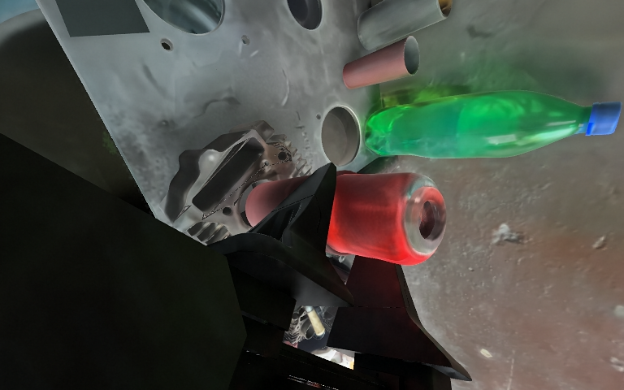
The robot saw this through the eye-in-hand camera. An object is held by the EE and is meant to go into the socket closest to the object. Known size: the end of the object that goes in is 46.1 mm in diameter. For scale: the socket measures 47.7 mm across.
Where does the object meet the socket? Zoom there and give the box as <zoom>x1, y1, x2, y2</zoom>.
<zoom>160, 40, 470, 350</zoom>
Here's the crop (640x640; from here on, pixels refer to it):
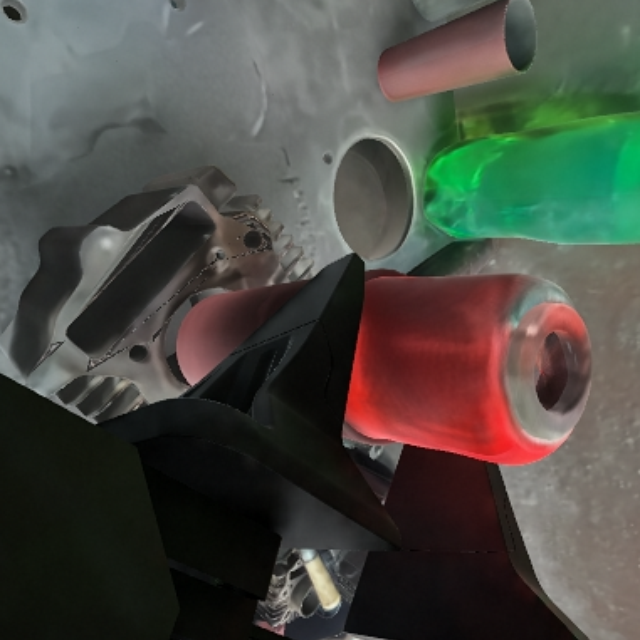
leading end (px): [228, 346]
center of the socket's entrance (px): [216, 341]
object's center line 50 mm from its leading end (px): [292, 350]
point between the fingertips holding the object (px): [395, 319]
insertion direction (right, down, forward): [-0.65, -0.14, 0.74]
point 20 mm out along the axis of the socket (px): [240, 350]
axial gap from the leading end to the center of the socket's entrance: 9.3 mm
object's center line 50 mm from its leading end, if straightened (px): [301, 371]

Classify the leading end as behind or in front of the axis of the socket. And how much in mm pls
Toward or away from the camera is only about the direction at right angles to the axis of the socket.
behind, 0.5 mm

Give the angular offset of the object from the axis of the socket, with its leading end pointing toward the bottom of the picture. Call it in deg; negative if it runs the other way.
+7

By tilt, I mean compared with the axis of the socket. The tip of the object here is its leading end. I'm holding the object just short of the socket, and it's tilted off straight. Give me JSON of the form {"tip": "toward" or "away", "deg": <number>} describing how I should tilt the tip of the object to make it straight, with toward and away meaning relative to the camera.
{"tip": "toward", "deg": 8}

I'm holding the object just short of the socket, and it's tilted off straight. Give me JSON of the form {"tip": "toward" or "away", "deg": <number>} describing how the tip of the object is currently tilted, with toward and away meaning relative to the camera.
{"tip": "away", "deg": 8}

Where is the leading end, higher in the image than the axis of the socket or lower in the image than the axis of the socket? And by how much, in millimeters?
0.0 mm
